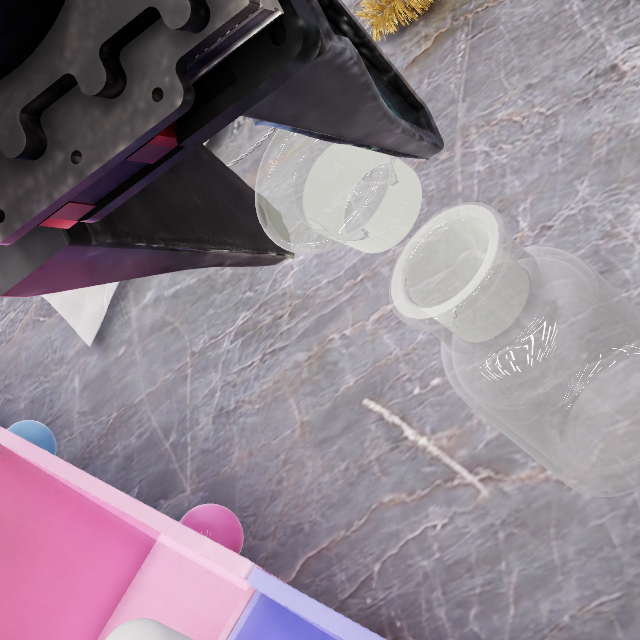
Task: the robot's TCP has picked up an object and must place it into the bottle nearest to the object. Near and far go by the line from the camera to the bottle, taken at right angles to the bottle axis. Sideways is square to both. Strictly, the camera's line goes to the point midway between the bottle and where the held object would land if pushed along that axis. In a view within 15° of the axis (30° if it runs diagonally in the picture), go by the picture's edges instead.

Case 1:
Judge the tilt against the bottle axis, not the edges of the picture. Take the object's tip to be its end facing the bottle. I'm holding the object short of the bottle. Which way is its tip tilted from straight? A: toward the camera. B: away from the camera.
B
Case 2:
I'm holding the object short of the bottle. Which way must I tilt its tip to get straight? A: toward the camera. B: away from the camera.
A
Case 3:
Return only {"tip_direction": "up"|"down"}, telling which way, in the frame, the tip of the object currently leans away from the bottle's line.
{"tip_direction": "up"}
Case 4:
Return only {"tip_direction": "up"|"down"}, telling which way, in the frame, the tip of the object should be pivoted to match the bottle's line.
{"tip_direction": "down"}
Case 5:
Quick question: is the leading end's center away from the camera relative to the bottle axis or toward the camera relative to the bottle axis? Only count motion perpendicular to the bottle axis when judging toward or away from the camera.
Away
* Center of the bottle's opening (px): (444,260)
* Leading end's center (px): (382,207)
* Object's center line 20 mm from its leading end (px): (328,175)
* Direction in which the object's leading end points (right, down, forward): [0.62, 0.30, 0.72]
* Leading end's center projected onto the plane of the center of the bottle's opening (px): (437,255)
